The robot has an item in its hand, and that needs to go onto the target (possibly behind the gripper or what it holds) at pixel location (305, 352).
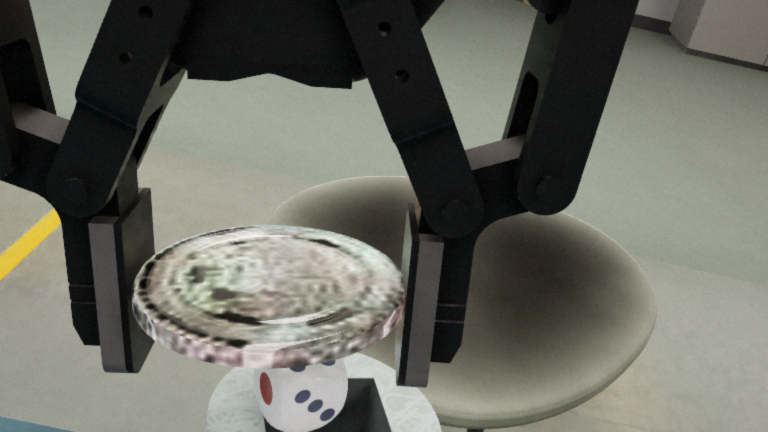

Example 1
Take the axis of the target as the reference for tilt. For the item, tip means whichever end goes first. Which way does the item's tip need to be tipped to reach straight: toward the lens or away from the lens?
Away from the lens, by 6°.
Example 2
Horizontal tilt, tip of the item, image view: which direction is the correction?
Left
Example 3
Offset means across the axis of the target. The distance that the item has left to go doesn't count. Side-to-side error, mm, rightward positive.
-9.8 mm
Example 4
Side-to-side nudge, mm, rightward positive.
9.8 mm
